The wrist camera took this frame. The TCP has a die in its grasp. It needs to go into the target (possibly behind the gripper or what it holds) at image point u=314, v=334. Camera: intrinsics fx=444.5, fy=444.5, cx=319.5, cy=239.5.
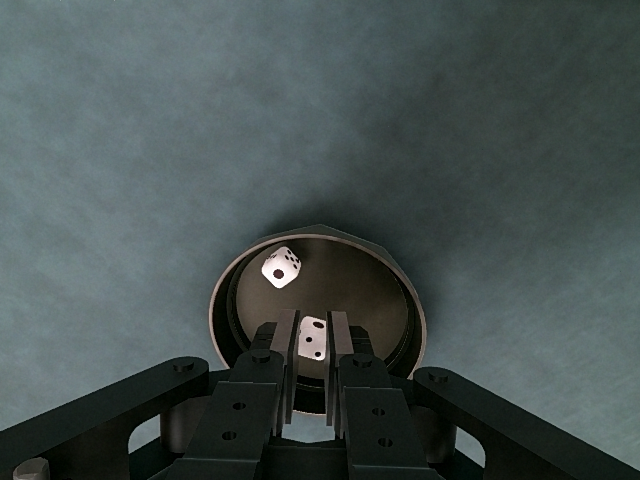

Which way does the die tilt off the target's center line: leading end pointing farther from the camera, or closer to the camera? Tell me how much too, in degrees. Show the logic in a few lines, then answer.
If it were straight, the die would be seen about 36° from end-on
It's seen about 32° from end-on
Its tail end leans 36 - 32 = 4° closer to the camera, so its leading end points farther from the camera
Final answer: farther, 4 degrees

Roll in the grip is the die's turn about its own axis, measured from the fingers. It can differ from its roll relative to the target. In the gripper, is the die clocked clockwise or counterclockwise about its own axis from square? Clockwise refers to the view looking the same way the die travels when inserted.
clockwise

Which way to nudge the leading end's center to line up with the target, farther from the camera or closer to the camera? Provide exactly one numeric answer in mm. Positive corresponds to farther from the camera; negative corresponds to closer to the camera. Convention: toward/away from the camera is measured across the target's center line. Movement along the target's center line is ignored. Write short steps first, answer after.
Leading end at [313, 329], target at [314, 334]
Gap along the axis ≈ 5.0 mm
Pushed straight in, it lands at [315, 321]
Its miss has a component of 12.8 px closer to the camera
Scale that way ≈ 2.2 px/mm
Offset = 12.8 / 2.2 = 5.8 mm
Final answer: +5.8

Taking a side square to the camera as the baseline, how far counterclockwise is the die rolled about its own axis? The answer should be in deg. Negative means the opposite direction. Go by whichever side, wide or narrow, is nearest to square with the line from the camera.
-16
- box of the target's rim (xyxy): [212, 238, 421, 414]
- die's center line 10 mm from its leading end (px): [313, 345]
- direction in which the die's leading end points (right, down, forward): [0.00, -0.35, 0.94]
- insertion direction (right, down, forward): [0.13, -0.41, 0.91]
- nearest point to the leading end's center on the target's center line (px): [312, 342]
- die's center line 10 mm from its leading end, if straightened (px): [309, 346]
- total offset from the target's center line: 5.9 mm
